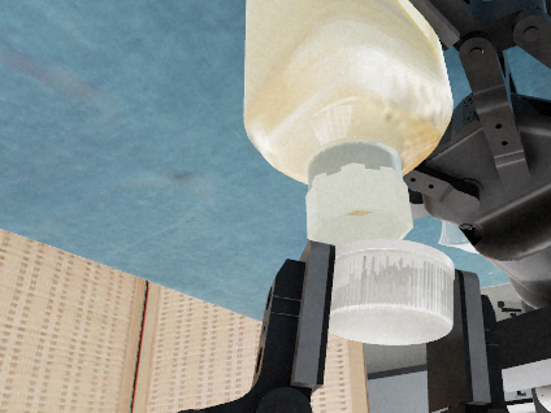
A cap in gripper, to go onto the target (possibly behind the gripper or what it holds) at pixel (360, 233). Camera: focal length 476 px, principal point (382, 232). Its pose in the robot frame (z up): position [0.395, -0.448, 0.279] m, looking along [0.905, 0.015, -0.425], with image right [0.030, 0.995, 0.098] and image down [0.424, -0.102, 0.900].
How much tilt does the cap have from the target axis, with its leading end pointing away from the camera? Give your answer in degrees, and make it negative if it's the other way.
3

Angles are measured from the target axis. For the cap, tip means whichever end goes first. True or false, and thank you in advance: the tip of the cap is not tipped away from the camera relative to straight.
False

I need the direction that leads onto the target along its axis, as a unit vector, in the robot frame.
[0.00, 0.00, -1.00]

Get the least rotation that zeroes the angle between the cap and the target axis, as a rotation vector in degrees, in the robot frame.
[-8, 3, 0]

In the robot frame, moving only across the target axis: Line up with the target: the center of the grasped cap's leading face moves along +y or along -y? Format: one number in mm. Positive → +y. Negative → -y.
-7.4

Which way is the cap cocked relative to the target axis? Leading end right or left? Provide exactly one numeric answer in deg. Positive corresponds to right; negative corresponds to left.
8

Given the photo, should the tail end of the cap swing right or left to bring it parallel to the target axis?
right

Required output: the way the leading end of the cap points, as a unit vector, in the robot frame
[0.05, 0.14, -0.99]

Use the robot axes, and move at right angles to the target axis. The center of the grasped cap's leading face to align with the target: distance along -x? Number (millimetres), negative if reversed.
0.0

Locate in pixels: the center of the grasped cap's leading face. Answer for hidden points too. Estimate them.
(389, 267)

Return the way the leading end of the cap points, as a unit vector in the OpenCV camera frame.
[0.05, -0.88, 0.47]

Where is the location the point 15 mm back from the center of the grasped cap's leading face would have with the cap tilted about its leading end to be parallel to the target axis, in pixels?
(394, 318)
